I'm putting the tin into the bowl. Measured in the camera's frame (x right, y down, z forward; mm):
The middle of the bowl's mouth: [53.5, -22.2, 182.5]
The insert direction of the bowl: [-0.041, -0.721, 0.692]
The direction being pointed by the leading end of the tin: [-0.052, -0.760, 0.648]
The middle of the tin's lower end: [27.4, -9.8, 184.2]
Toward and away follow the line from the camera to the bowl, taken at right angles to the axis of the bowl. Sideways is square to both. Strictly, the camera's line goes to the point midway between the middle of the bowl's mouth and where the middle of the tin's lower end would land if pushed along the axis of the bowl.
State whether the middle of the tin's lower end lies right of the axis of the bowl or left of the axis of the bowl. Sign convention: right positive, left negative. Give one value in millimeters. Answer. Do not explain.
-28
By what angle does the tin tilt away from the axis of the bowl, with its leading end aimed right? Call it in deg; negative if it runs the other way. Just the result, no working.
+0.6
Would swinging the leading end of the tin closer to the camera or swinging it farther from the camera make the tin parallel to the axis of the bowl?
farther
